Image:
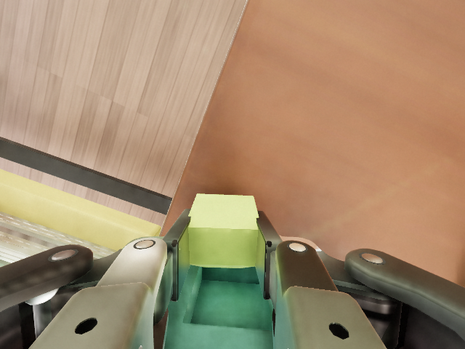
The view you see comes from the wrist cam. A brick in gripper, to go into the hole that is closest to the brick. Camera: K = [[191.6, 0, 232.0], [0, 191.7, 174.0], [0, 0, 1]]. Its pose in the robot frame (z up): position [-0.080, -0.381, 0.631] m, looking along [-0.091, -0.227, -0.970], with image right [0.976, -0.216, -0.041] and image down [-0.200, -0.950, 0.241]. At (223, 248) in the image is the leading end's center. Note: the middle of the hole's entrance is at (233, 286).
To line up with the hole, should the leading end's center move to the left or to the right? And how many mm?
6.1 mm right
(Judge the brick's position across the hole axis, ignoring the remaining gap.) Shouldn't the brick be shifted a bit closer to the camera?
Yes
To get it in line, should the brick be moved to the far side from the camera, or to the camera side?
To the camera side, 17.9 mm.
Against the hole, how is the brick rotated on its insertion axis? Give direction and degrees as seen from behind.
Anticlockwise 3°
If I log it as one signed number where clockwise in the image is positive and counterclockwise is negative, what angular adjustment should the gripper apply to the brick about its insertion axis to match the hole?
3°
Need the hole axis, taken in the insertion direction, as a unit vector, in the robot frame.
[-0.26, -0.96, 0.00]
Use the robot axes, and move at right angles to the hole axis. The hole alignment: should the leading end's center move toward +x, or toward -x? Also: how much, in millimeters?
6.3 mm +x
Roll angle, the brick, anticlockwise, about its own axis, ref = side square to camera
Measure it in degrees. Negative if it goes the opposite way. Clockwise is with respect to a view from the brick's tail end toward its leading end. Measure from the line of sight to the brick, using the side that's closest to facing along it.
-1
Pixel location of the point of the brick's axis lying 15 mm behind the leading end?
(223, 224)
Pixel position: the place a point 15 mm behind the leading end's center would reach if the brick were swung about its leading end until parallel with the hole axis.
(224, 222)
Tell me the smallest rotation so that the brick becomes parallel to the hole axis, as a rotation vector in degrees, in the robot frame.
[-5, 1, 0]
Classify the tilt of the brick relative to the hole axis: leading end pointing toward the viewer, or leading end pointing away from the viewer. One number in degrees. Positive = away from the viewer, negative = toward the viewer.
5
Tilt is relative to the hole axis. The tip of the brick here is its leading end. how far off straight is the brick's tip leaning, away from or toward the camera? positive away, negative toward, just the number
+5°
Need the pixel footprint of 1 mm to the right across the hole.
2.2
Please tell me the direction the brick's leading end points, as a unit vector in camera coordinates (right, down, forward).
[-0.05, 0.94, 0.33]
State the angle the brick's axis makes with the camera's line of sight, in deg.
50
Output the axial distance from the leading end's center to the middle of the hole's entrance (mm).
6.5
